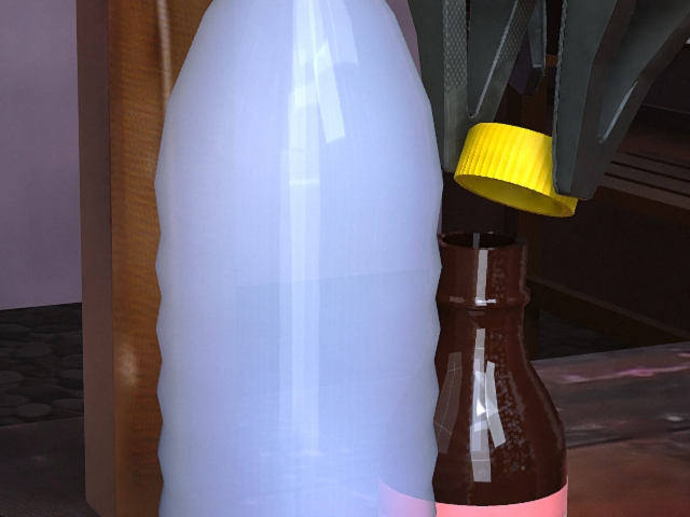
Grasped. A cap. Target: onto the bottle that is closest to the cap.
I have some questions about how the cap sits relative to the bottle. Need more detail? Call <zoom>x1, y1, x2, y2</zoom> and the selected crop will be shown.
<zoom>310, 30, 640, 360</zoom>
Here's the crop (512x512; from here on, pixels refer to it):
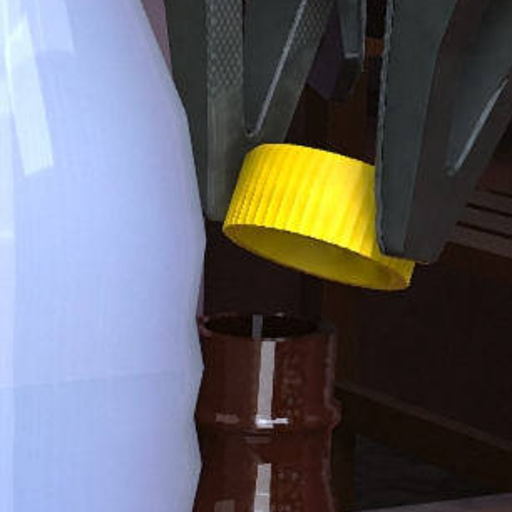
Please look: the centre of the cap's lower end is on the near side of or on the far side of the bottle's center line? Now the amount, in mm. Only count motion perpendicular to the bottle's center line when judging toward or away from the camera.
Near side, 9.7 mm
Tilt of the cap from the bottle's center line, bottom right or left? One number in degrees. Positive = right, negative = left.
-15
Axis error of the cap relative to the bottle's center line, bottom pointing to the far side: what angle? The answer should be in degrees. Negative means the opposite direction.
-21
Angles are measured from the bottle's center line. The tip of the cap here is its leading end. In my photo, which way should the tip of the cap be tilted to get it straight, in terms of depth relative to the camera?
Away from the camera
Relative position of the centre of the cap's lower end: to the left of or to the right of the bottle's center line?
Right
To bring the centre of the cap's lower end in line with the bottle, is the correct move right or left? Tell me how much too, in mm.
Left, 8.5 mm
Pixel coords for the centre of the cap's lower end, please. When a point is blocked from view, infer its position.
[315, 257]
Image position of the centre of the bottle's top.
[261, 326]
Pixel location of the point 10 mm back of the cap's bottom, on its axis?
[333, 199]
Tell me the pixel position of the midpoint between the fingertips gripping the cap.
[311, 238]
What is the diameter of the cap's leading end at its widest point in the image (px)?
194 px
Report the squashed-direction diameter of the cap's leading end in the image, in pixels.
37 px
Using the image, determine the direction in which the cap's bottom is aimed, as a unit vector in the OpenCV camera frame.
[-0.30, 0.94, -0.13]
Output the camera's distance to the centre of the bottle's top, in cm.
46.8 cm
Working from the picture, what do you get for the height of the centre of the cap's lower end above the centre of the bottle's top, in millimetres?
13.5 mm
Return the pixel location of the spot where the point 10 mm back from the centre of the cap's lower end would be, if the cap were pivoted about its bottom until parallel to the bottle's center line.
[316, 196]
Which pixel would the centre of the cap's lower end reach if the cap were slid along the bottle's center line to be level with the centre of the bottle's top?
[312, 339]
